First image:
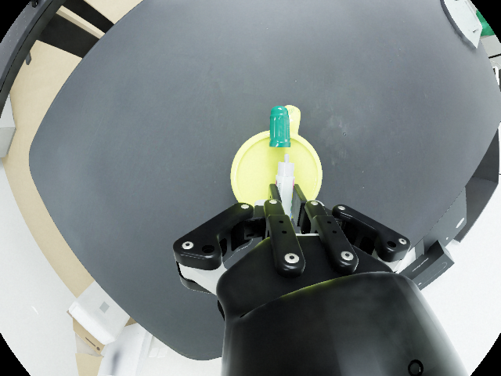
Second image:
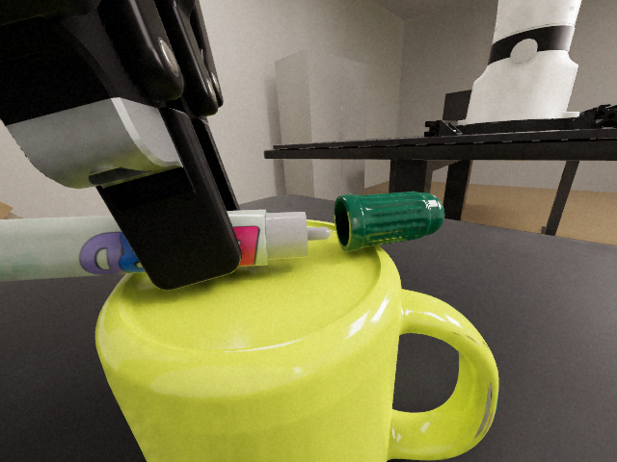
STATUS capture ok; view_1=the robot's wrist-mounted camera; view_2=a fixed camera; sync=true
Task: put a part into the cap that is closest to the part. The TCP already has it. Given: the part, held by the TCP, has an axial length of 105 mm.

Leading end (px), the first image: (286, 153)
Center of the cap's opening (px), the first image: (279, 147)
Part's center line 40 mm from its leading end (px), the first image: (283, 200)
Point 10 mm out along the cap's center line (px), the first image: (279, 159)
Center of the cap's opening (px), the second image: (341, 223)
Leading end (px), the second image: (330, 233)
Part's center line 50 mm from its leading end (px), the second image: (153, 242)
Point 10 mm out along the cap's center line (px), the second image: (311, 226)
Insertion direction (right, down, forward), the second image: [0.98, -0.11, 0.14]
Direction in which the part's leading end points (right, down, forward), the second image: [0.99, -0.05, 0.10]
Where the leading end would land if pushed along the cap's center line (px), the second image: (347, 231)
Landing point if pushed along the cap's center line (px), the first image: (286, 147)

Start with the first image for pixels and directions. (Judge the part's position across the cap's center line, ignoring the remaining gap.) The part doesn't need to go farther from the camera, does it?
No, it doesn't.

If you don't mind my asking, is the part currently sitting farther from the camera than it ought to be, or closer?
farther

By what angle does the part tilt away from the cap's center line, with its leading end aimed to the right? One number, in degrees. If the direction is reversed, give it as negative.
3.0

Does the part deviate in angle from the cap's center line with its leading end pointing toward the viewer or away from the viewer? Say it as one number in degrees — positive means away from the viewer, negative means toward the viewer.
3.3

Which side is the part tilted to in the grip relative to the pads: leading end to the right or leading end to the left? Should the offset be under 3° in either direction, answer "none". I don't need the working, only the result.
none
